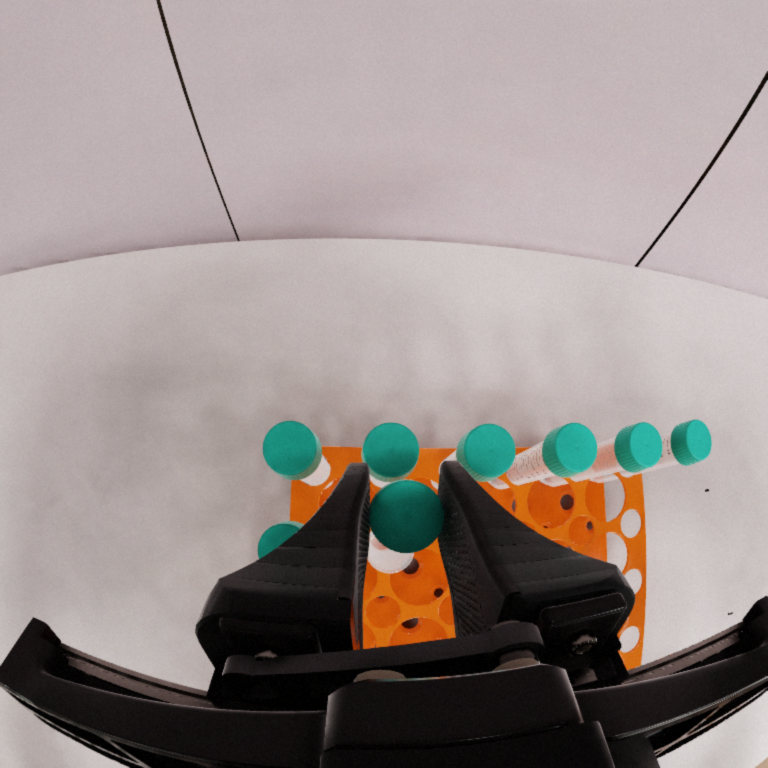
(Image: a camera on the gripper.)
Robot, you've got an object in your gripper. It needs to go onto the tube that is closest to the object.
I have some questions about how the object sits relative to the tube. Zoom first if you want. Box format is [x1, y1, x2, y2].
[310, 430, 510, 630]
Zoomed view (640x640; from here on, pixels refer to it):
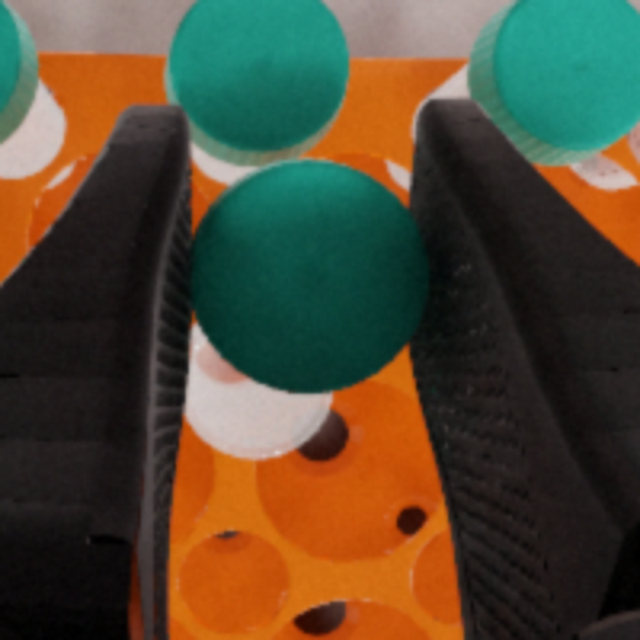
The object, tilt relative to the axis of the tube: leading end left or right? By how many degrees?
2° right
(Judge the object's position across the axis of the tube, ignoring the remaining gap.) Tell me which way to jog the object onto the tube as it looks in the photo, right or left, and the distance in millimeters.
Left, 3.4 millimeters
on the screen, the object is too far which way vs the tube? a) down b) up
b
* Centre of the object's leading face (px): (304, 273)
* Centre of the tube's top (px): (256, 384)
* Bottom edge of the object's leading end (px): (304, 388)
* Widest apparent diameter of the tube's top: 155 px
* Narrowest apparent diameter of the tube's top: 148 px
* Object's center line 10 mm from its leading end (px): (310, 277)
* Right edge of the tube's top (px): (334, 383)
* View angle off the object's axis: 3°
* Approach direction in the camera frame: [-0.03, 0.34, 0.94]
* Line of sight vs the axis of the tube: 5°
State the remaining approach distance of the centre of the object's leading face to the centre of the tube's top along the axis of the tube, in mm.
Can't tell exactly from nearly end-on: roughly 8 to 22 mm. A side view would help.
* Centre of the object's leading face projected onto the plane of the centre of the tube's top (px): (287, 275)
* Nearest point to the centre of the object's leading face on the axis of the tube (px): (267, 401)
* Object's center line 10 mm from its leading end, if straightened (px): (314, 272)
